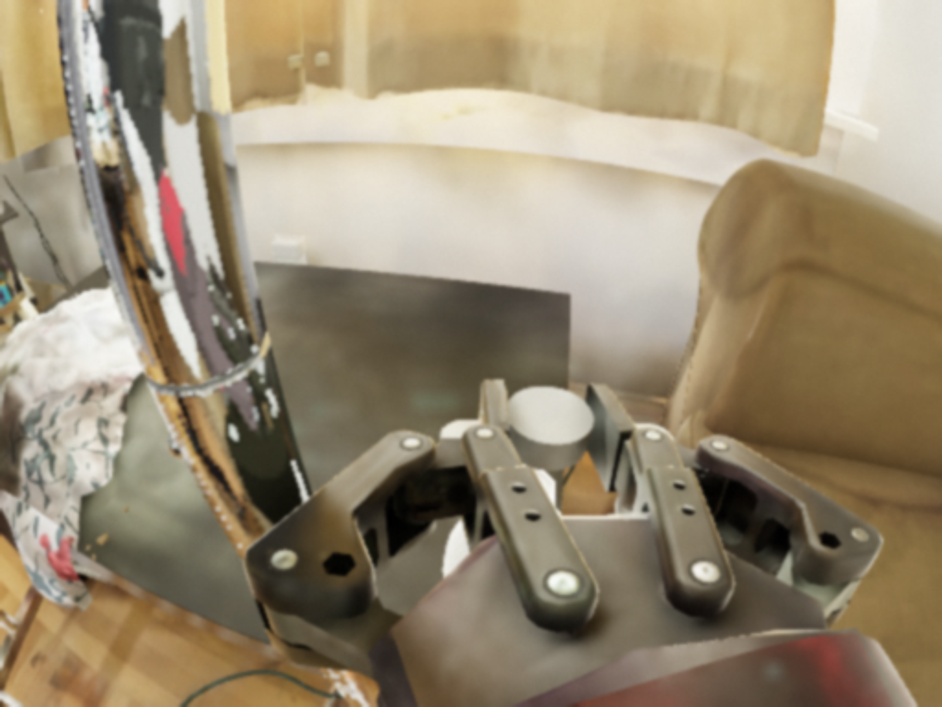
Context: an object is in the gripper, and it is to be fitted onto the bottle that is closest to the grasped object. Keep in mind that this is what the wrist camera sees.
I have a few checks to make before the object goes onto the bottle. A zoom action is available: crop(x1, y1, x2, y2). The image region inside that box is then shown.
crop(460, 370, 650, 560)
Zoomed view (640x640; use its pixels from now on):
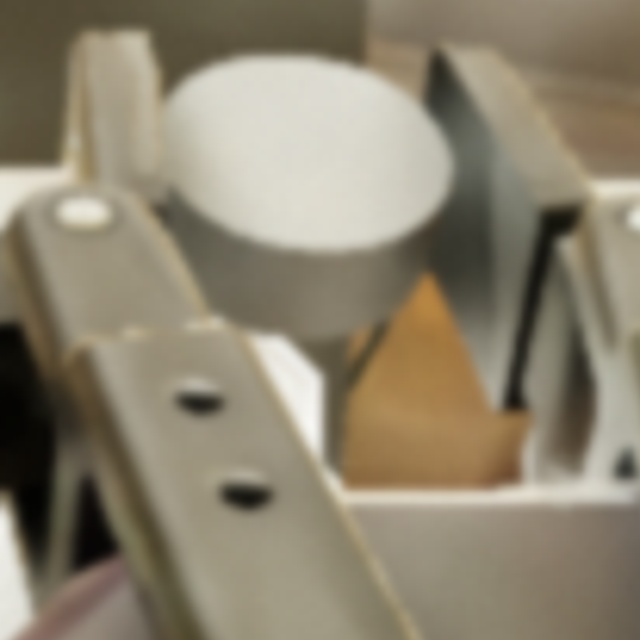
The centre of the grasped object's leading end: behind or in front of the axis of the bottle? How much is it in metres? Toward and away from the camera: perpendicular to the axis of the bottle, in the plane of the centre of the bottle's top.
Behind, 0.0064 m
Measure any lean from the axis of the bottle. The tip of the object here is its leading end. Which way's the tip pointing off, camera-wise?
Toward the camera.
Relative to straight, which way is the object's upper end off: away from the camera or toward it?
Its upper end is off away from the camera.
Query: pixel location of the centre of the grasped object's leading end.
(287, 235)
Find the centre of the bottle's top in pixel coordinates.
(216, 397)
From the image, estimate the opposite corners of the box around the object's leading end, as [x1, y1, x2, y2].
[144, 143, 427, 338]
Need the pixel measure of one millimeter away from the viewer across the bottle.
7.2
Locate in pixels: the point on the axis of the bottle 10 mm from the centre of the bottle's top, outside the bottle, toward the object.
(227, 338)
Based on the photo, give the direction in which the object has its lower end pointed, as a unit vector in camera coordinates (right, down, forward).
[-0.04, 0.84, 0.55]
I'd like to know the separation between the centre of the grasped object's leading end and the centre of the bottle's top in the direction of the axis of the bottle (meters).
0.0203 m
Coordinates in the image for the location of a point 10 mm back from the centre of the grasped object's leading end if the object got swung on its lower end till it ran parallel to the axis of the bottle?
(300, 165)
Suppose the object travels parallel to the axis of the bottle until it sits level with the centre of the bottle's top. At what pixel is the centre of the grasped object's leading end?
(261, 359)
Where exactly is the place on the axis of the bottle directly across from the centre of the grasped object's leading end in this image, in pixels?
(239, 273)
